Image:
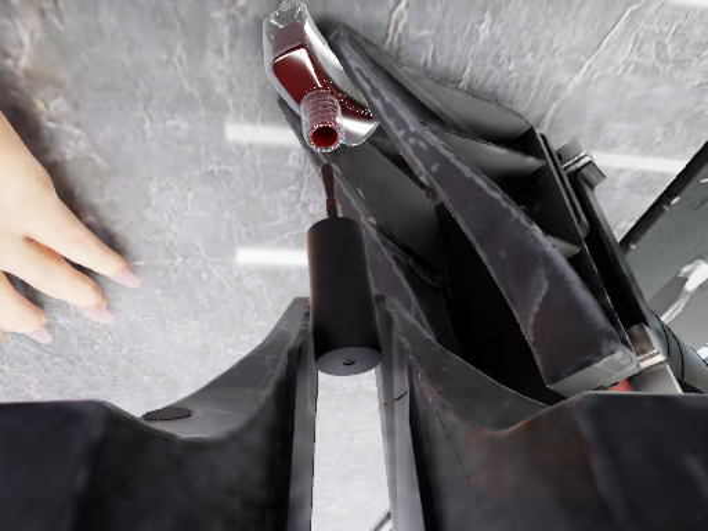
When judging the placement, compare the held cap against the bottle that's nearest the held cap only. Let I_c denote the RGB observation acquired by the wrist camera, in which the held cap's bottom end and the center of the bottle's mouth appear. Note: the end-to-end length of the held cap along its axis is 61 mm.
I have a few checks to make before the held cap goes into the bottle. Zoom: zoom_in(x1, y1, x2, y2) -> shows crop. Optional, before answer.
zoom_in(220, 100, 380, 260)
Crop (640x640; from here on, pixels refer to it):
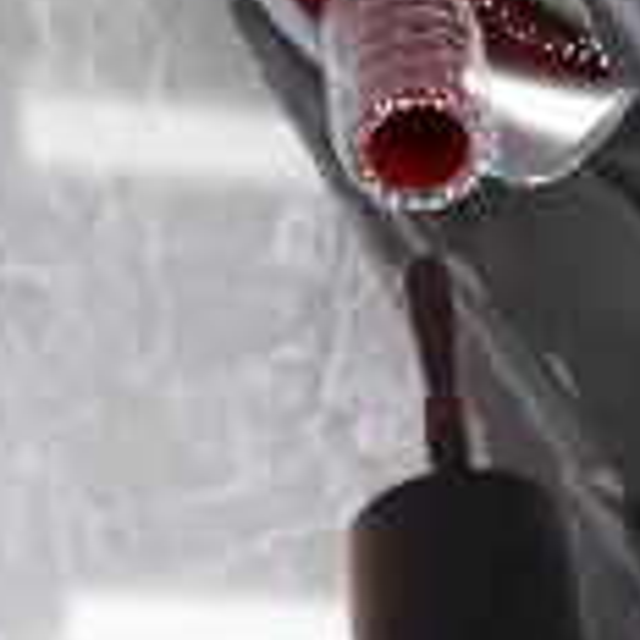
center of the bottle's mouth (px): (418, 150)
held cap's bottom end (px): (426, 265)
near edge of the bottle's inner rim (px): (413, 108)
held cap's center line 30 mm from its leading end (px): (463, 604)
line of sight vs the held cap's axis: 45 deg
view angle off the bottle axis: 39 deg
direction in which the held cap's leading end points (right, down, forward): [-0.11, -0.81, 0.57]
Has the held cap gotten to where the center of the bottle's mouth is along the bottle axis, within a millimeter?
no
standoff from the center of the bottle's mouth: 6.7 mm
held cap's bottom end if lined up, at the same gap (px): (425, 212)
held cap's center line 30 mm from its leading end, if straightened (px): (460, 587)
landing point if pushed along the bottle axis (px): (419, 203)
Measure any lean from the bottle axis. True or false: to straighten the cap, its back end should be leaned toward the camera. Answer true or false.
true
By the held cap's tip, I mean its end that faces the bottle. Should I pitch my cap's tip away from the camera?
Yes.
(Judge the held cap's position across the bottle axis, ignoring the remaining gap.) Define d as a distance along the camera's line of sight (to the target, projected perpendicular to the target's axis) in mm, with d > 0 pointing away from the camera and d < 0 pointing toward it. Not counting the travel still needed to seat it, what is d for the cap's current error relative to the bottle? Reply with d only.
4.8
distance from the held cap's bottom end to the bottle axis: 4.8 mm
